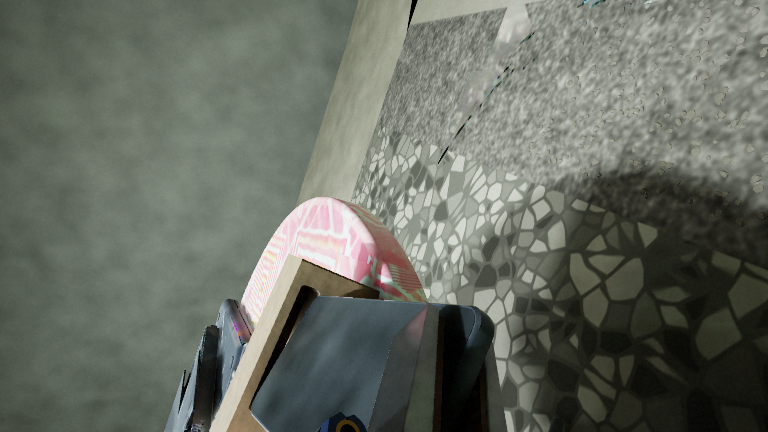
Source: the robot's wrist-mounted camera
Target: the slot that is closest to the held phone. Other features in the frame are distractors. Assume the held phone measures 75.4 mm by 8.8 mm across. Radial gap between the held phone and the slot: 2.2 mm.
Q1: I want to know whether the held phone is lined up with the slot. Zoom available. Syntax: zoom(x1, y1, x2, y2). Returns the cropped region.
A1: zoom(230, 82, 580, 432)
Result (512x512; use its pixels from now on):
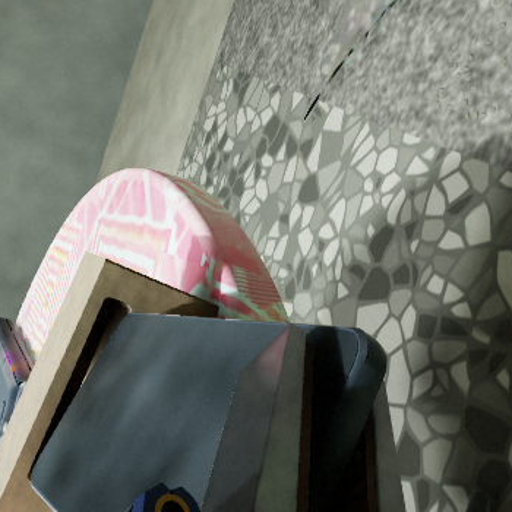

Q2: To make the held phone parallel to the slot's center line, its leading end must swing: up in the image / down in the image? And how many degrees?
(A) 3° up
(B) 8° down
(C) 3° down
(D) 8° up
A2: D

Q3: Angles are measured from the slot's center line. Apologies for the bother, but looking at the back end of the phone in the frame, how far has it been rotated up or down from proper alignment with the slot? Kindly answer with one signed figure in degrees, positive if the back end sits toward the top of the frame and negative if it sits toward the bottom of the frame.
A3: +8°

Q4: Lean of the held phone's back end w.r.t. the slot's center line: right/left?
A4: Right

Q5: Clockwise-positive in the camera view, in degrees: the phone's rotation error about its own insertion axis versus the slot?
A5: 11°

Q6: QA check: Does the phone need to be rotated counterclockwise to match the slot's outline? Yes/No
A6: Yes

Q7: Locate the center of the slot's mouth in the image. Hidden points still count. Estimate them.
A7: (81,390)

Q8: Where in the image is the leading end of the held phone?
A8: (85,395)

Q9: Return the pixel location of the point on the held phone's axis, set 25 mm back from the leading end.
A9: (104,404)

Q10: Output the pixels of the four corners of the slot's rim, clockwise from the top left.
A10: (106,294), (133,305), (55,488), (25,480)

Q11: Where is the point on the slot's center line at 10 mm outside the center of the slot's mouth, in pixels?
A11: (86,397)

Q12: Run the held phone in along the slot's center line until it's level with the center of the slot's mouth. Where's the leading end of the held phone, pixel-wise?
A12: (81,390)

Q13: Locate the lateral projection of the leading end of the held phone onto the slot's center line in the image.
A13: (85,395)

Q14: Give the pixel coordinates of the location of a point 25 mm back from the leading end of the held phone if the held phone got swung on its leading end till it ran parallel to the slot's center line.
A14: (100,414)
